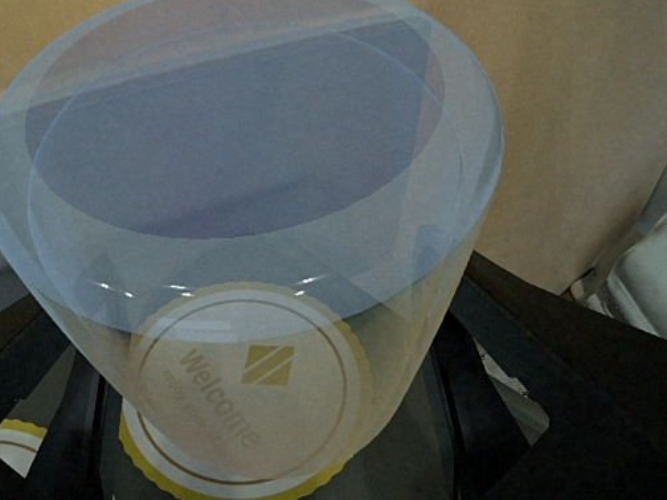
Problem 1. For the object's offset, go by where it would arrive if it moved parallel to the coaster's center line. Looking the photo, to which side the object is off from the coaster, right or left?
Right
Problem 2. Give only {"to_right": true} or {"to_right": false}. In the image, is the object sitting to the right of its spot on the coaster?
{"to_right": true}
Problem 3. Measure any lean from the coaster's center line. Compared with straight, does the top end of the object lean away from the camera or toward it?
toward
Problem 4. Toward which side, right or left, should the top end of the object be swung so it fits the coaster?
right
